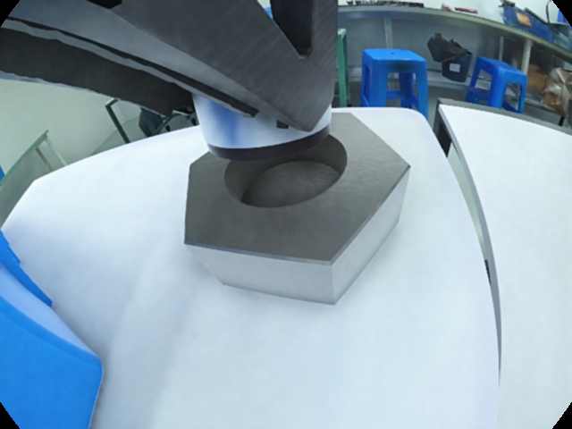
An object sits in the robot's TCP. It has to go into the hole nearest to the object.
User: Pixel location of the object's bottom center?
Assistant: (267, 130)
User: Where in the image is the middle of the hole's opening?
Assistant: (283, 160)
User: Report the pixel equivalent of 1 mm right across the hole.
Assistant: 3.3
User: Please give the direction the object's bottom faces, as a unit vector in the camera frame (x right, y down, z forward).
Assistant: [0.11, 0.74, 0.67]
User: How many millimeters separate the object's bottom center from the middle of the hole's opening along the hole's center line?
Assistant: 10.8 mm
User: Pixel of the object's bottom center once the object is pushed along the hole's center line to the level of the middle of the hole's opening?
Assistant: (276, 160)
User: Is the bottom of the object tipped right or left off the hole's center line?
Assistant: Left
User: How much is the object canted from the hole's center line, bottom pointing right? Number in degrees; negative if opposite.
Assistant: -7
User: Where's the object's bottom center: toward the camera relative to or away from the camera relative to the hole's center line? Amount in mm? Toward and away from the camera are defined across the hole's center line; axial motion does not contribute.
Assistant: Away, 1.1 mm
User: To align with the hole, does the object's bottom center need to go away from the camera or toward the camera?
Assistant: Toward
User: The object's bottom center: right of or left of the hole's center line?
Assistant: Left
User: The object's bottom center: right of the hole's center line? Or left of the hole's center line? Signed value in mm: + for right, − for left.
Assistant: -2.0
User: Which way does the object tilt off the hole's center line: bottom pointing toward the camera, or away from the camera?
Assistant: Toward
